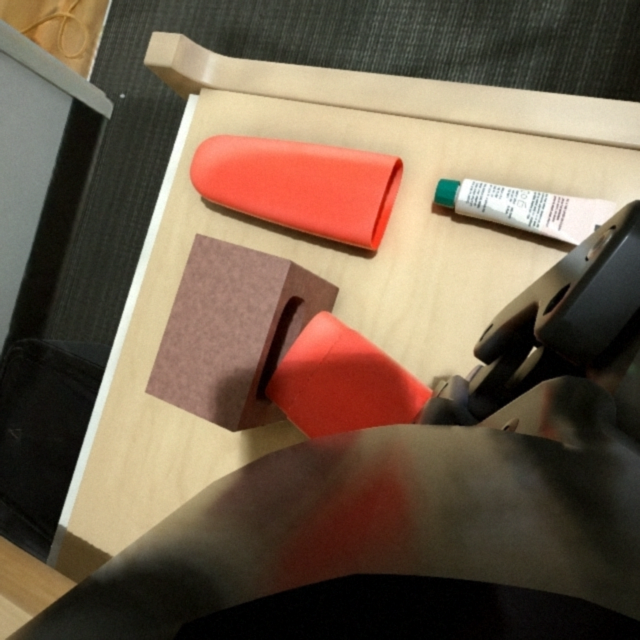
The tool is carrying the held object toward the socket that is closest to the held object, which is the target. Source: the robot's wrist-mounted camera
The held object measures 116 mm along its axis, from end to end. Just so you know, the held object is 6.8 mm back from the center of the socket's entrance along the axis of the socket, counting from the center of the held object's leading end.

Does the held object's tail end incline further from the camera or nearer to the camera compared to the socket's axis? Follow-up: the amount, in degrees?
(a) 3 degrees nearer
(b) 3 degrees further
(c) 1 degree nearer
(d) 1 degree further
a

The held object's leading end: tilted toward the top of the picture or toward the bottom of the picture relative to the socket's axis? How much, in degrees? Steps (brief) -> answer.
Leading end at (298, 353)
30 mm back along its center line: (355, 401)
If it were straight, that would be at (368, 379)
The difference has a component of 26.1 px toward the bottom of the picture
At about 2.72 px/mm, that's 26.1 / 2.72 = 9.6 mm
Its tail end leans asin(9.6 / 30) = 19° that way, so its leading end points toward the top of the picture
Answer: 19 degrees up
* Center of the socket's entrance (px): (281, 351)
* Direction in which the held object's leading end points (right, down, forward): [-0.72, -0.56, 0.41]
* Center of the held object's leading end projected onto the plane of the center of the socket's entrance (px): (283, 348)
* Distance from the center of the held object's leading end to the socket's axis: 1.5 mm
